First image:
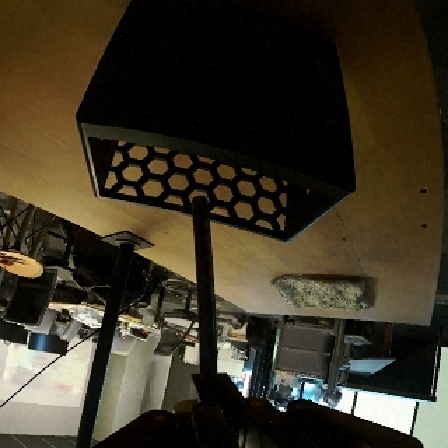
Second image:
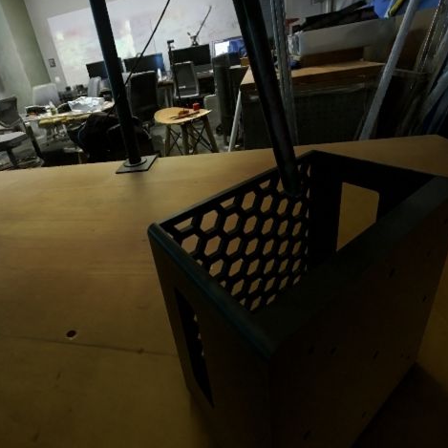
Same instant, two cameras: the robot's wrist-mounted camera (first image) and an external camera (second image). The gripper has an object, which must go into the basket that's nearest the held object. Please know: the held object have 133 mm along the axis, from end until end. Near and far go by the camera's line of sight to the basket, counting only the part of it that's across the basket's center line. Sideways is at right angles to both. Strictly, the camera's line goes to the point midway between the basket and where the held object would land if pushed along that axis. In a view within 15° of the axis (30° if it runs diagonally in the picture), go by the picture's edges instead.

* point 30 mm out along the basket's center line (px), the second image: (297, 142)
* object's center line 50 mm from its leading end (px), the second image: (271, 99)
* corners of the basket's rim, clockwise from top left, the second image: (157, 224), (315, 151), (436, 175), (253, 316)
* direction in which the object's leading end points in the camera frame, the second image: [0.38, 0.81, 0.44]
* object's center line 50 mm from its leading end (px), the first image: (205, 286)
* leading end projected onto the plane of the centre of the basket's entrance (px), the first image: (200, 194)
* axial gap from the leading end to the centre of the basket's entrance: 2.4 mm
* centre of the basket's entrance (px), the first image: (205, 192)
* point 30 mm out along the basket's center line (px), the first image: (196, 241)

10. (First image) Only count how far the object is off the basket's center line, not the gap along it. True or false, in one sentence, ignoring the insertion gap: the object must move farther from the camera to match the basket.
False, it must not move farther from the camera.

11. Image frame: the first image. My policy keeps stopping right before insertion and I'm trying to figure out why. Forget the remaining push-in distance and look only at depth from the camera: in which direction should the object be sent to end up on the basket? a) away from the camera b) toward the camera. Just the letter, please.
b
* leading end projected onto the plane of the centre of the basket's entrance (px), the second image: (293, 196)
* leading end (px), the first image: (199, 197)

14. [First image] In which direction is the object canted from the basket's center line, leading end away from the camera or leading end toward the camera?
toward
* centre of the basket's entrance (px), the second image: (296, 200)
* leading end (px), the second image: (293, 192)

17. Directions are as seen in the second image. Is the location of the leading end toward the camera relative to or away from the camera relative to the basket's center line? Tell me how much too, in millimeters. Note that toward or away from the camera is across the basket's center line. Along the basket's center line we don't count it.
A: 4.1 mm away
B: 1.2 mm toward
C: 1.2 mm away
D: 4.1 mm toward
A

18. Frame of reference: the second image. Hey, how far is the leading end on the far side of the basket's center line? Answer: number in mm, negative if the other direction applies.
4.1
